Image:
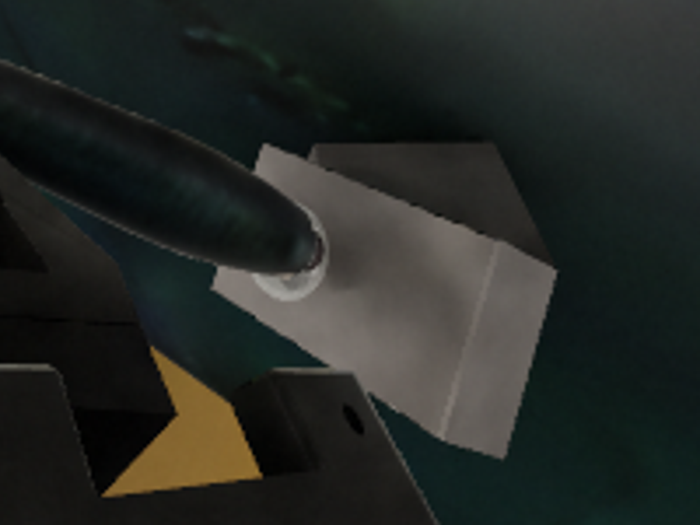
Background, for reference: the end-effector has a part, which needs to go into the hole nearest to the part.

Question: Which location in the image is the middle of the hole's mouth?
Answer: [285, 249]
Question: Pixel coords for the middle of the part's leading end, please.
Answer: [308, 250]
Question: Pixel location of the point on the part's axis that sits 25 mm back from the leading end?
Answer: [244, 221]
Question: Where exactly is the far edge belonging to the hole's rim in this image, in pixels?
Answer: [253, 235]
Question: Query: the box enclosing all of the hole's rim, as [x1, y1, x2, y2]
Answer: [251, 208, 321, 292]
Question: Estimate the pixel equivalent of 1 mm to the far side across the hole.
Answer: 3.4
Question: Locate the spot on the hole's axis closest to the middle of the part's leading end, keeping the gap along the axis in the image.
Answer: [261, 238]
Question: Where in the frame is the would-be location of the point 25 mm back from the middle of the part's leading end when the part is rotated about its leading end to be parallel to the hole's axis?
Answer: [245, 223]
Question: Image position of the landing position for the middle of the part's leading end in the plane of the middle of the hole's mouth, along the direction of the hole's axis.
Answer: [332, 261]
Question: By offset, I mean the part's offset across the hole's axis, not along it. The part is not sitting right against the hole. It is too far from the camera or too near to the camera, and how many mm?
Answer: Too near to the camera, by 14 mm.
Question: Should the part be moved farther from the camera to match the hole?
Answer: Yes
